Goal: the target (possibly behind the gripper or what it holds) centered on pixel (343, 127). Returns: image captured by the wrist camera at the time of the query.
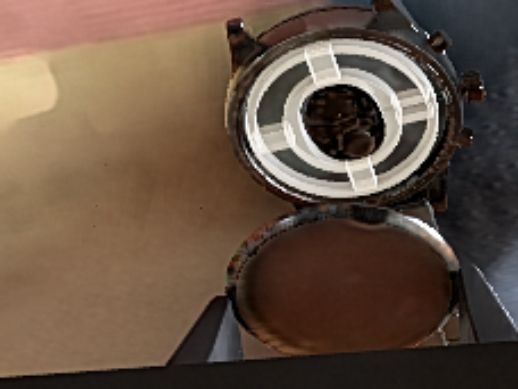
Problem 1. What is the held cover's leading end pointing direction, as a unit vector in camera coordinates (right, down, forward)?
[-0.07, -0.61, 0.79]
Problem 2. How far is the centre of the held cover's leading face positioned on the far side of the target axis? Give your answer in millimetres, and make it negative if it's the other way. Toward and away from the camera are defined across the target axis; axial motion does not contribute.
10.3
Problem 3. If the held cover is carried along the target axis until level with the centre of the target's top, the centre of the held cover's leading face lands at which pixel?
(342, 169)
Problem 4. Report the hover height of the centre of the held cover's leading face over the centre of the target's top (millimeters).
29.5 mm
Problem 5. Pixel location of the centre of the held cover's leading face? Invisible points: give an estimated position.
(344, 284)
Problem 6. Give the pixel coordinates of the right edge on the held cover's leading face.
(460, 282)
